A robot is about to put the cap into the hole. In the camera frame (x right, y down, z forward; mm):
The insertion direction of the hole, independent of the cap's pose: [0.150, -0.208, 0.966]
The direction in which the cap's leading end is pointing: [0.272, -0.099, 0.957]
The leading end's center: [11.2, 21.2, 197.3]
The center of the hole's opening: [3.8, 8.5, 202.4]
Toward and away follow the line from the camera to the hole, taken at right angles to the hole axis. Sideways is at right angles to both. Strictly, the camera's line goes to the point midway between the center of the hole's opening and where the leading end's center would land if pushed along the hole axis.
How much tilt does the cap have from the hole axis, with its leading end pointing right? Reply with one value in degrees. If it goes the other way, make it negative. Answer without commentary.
9
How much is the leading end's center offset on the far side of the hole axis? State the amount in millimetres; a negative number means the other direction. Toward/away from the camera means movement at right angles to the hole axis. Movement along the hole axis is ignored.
7.6
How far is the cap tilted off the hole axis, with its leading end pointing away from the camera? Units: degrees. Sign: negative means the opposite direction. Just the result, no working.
3
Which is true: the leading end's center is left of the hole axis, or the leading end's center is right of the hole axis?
right
